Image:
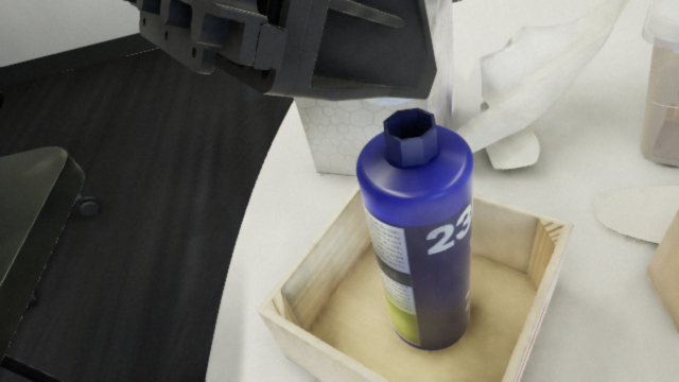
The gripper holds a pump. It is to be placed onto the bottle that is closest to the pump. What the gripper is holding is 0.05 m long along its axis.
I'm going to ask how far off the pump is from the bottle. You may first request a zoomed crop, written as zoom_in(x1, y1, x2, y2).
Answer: zoom_in(310, 30, 460, 180)
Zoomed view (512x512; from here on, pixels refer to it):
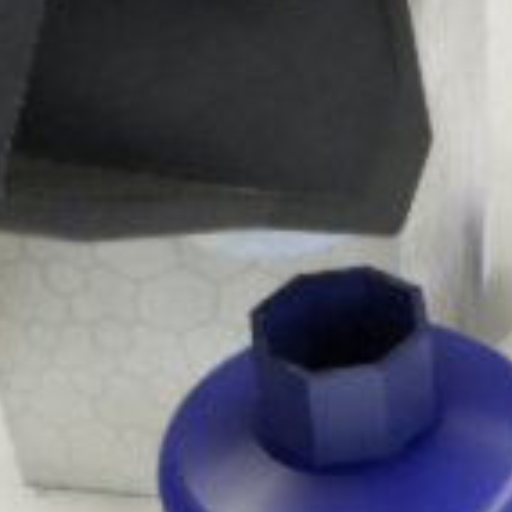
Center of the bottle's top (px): (337, 320)
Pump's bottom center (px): (286, 194)
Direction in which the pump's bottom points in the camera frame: [0.23, 0.71, 0.66]
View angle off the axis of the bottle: 53°
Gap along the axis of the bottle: 9 mm
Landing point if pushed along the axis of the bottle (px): (294, 258)

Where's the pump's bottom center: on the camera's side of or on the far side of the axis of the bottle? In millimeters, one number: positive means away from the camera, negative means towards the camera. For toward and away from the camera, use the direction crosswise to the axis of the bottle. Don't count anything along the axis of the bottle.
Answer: 14

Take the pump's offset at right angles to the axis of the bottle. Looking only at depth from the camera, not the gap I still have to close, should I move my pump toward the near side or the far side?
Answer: Toward the near side.

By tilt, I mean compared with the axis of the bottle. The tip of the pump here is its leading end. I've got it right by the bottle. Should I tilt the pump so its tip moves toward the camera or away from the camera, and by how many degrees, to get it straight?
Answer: Tip away from the camera, 2°

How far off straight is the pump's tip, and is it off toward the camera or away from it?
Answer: 2°, toward the camera

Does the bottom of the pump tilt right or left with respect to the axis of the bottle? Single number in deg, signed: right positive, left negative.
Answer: 2

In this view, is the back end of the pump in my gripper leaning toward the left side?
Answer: Yes
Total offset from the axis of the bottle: 14 mm
